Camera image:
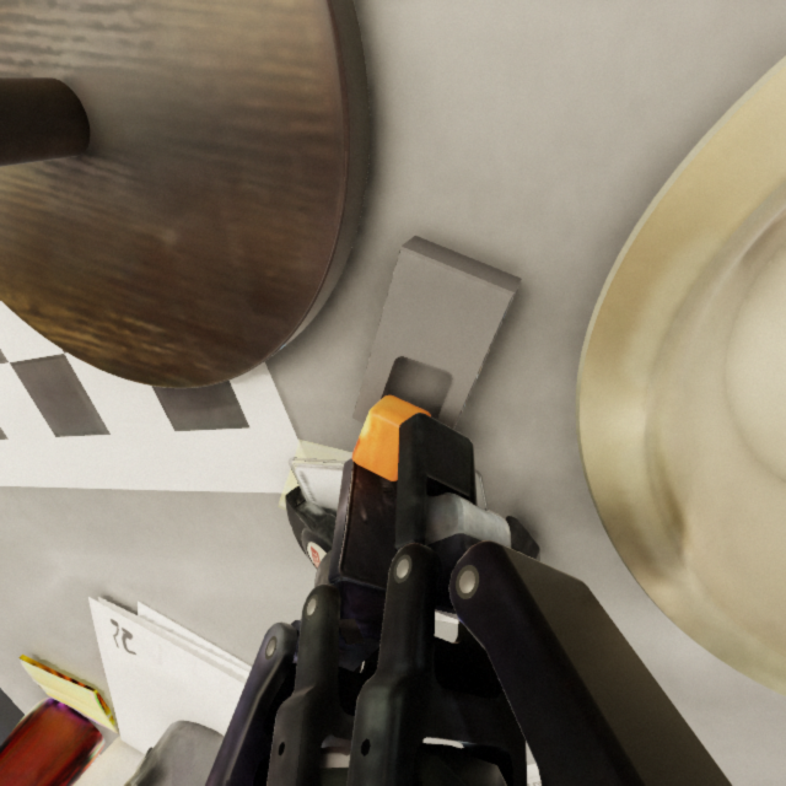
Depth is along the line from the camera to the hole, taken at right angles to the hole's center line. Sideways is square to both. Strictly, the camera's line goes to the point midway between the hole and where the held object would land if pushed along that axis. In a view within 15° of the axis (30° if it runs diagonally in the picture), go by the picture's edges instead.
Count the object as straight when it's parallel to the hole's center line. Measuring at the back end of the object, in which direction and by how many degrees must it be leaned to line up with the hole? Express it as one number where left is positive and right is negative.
-9°
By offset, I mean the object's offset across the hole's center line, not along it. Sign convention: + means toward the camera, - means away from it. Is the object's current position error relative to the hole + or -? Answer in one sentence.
The error is -.
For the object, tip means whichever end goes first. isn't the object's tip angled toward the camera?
no
